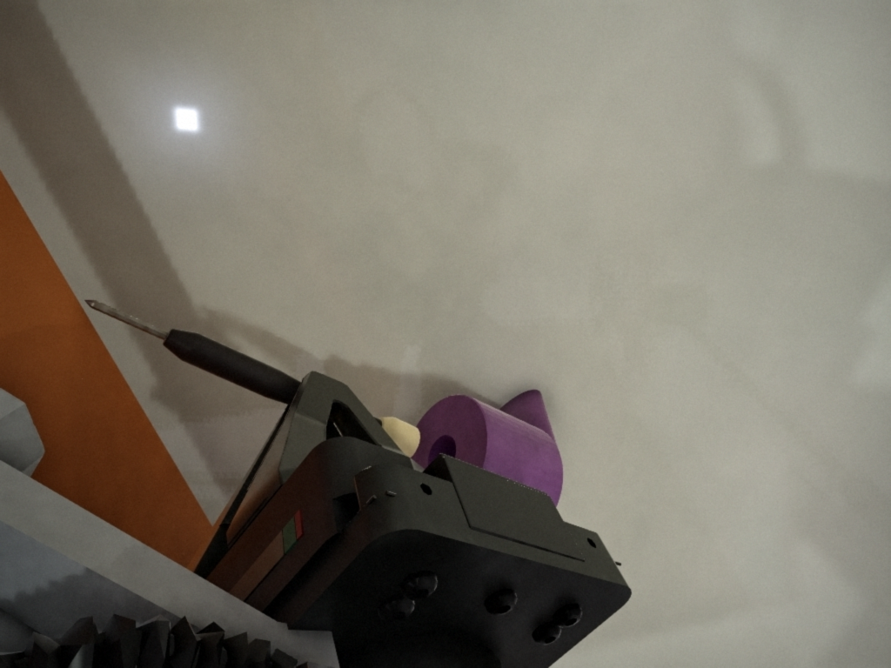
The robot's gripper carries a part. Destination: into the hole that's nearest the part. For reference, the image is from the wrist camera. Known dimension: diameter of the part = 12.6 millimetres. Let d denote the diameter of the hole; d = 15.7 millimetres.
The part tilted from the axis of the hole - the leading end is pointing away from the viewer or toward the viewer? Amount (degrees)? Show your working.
If it were straight, the part would be seen about 56° from end-on
It's seen about 59° from end-on
Its tail end leans 59 - 56 = 3° away from the viewer, so its leading end points toward the viewer
Answer: 3° toward
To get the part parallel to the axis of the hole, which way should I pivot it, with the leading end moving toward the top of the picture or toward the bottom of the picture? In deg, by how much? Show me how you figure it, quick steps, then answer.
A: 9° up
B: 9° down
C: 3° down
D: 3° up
Leading end at (411, 444)
50 mm back along its center line: (288, 390)
If it were straight, that would be at (288, 399)
The difference has a component of 8.4 px toward the top of the picture
At about 3.22 px/mm, that's 8.4 / 3.22 = 2.6 mm
Its tail end leans asin(2.6 / 50) = 3° that way, so its leading end points toward the bottom of the picture
Answer: D
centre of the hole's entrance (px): (441, 455)
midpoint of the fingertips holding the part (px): (314, 395)
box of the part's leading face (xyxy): [400, 428, 422, 461]
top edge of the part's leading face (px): (418, 428)
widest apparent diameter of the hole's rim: 43 px
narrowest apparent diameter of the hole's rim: 26 px
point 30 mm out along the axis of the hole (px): (377, 431)
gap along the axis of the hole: 14.6 mm
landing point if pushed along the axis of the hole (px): (441, 456)
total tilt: 5°
